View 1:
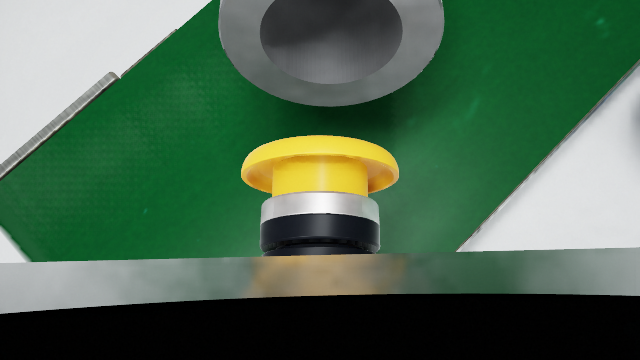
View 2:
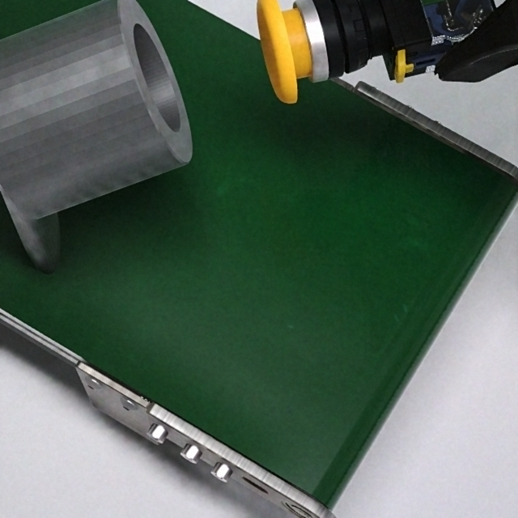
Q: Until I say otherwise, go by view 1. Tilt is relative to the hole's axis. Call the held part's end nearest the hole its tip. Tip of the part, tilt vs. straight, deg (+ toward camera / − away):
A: 16°
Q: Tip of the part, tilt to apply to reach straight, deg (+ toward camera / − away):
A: -16°
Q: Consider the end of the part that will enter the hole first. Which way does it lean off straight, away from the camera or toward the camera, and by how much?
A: Toward the camera, 16°
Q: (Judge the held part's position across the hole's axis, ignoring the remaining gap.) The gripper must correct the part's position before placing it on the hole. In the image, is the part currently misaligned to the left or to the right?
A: To the left
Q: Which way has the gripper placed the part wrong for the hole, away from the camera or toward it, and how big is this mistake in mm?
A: Away from the camera, 3.1 mm.
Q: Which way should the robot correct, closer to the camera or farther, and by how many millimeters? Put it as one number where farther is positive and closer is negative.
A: -3.1 mm
